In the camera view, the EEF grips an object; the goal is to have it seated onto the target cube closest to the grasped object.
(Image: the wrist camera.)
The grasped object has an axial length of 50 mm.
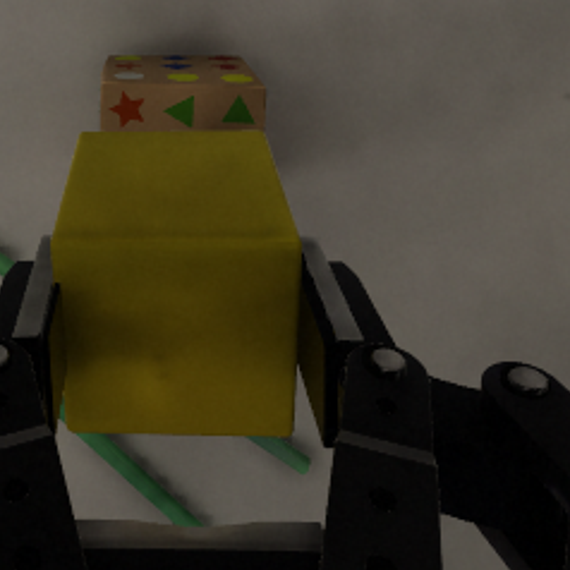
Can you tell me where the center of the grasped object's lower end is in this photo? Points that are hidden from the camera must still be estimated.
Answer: [172, 209]
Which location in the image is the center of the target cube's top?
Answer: [180, 165]
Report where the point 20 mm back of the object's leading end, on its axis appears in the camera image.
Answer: [173, 255]
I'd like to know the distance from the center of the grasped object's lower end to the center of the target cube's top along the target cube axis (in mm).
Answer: 35
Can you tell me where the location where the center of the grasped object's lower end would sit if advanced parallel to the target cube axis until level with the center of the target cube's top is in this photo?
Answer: [168, 167]
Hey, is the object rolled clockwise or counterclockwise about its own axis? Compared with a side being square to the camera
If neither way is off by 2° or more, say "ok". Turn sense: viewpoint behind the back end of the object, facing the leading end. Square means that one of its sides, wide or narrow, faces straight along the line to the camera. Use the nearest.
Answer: ok
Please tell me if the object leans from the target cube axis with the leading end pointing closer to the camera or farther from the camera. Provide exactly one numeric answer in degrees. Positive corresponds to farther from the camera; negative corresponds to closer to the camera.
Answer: -10
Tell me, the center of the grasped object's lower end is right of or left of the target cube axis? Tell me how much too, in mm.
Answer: 4 mm left
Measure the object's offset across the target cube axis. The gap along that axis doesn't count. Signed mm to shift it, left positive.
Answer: -4 mm
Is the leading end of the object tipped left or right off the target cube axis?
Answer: Right
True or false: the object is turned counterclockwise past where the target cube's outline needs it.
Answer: True
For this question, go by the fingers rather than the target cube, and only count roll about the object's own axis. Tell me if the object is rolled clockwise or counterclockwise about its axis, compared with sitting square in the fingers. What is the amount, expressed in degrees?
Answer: 0°
